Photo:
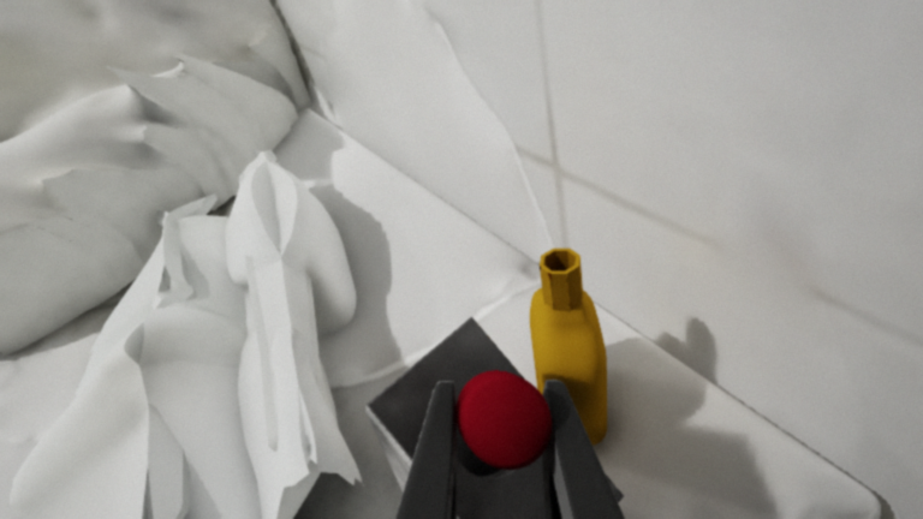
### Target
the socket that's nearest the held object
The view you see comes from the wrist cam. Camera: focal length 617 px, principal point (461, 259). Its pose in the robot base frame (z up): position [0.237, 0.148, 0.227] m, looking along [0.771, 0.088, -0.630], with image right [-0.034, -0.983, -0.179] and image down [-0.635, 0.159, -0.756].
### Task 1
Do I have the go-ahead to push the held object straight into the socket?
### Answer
No. Tilt the held object's tail end 5 degrees right and 5 degrees up in the image, pivoting on its leading end. Move the held object 3.6 mm right and 4.2 mm down in the image. Then slide it straight in.
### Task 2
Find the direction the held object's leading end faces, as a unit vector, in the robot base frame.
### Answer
[0.64, 0.19, -0.75]
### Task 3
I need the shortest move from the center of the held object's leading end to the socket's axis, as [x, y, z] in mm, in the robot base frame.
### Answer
[-3.3, -2.9, -3.4]
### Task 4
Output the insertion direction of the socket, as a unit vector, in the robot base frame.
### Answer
[0.56, 0.28, -0.78]
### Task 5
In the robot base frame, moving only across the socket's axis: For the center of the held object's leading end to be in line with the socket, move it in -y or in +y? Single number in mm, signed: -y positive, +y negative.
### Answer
2.9
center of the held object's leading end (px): (498, 415)
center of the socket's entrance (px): (488, 437)
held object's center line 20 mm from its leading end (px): (514, 422)
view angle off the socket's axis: 11 degrees
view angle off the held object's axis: 8 degrees
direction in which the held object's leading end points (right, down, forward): [-0.07, 0.19, 0.98]
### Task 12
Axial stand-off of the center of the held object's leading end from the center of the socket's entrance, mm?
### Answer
Unclear from nearly end-on: probably 22 to 38 mm. A look from the side would settle it.
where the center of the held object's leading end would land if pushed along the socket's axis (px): (474, 419)
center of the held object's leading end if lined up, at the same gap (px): (516, 437)
